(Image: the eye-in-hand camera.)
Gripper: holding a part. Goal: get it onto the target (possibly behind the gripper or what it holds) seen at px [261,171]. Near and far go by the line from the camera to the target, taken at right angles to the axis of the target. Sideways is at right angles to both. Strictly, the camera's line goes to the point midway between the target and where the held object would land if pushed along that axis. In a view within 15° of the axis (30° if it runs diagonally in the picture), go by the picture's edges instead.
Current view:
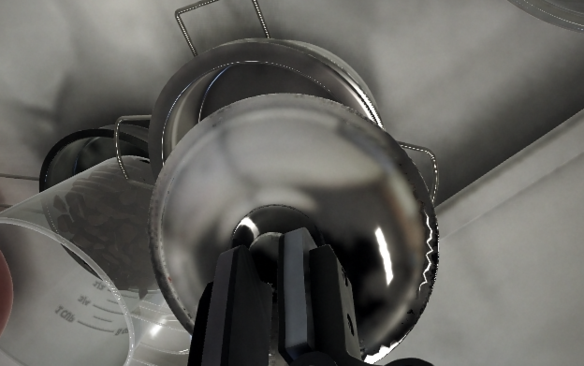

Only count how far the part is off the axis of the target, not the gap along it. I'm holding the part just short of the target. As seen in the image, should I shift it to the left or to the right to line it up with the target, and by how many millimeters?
To the left, 20 mm
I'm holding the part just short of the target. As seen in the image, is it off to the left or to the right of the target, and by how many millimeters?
To the right, 20 mm
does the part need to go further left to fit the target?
yes
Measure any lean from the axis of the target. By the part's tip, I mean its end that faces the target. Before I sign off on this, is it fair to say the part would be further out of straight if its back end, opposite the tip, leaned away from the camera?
No
